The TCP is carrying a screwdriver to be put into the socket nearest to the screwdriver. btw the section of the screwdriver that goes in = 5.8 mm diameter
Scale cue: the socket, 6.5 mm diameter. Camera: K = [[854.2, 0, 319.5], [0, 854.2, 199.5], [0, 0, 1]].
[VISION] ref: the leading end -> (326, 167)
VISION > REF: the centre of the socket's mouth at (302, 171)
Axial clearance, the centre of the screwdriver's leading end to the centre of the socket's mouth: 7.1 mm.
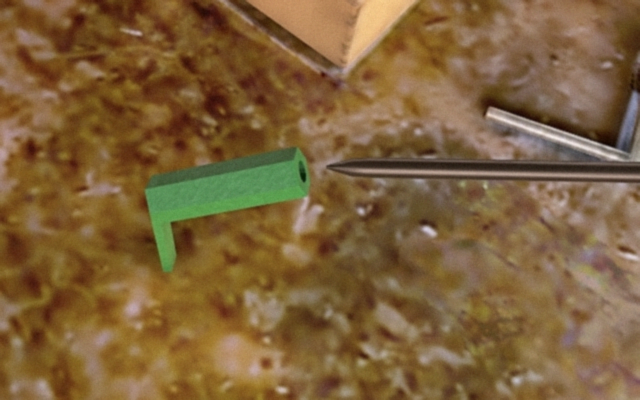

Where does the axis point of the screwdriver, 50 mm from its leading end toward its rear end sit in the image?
(508, 170)

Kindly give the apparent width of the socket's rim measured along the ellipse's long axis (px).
23 px

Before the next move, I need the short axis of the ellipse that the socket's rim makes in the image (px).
6 px

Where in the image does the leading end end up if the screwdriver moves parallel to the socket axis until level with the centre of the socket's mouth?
(302, 171)

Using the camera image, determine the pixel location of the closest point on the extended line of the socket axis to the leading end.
(326, 166)

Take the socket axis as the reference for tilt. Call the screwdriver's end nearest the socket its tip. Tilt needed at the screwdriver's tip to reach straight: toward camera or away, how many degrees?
Away, 8°

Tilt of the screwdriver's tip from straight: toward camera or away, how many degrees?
Toward, 8°

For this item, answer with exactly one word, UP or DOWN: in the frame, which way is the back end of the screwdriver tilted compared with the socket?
DOWN
